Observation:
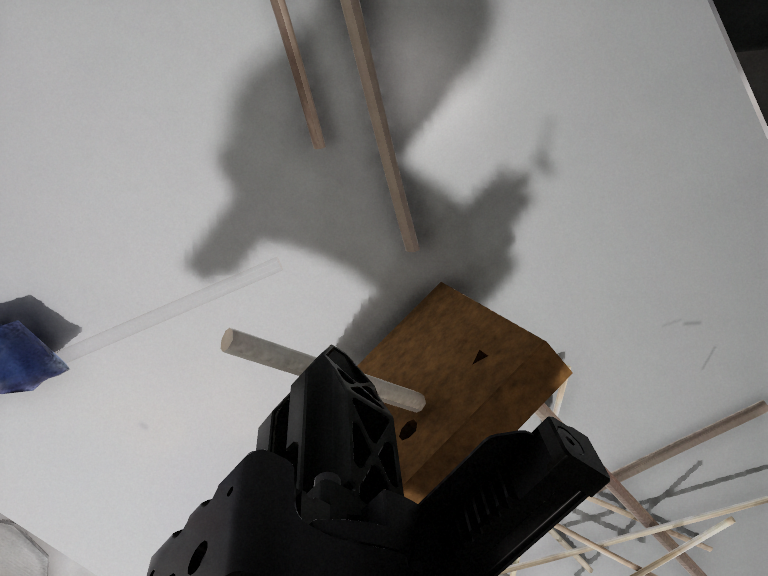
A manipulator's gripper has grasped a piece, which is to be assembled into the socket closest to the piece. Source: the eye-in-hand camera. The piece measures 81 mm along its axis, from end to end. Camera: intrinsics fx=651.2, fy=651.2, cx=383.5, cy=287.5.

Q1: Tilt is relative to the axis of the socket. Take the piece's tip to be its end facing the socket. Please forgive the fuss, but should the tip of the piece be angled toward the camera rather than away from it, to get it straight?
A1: Yes

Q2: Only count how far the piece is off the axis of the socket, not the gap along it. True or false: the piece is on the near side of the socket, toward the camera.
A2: False

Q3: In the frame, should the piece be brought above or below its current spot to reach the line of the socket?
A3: Below

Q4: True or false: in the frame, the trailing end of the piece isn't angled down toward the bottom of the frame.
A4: False

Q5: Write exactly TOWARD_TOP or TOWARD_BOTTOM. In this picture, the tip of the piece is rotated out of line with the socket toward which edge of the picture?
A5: TOWARD_TOP
